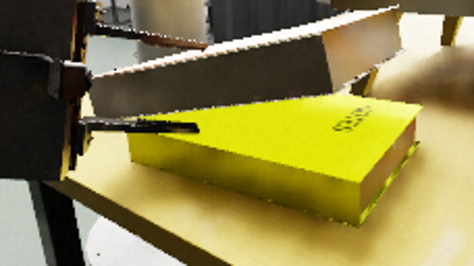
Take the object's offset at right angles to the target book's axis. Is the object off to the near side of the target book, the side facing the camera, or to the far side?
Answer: near

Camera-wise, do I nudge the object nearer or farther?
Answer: farther

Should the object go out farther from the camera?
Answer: Yes

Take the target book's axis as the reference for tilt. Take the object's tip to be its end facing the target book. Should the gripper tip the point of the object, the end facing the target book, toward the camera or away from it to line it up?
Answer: Away from it

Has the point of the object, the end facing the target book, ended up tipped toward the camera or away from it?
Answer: Toward the camera

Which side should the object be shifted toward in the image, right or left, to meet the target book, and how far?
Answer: Right, 20 mm

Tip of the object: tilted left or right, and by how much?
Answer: Right by 11°
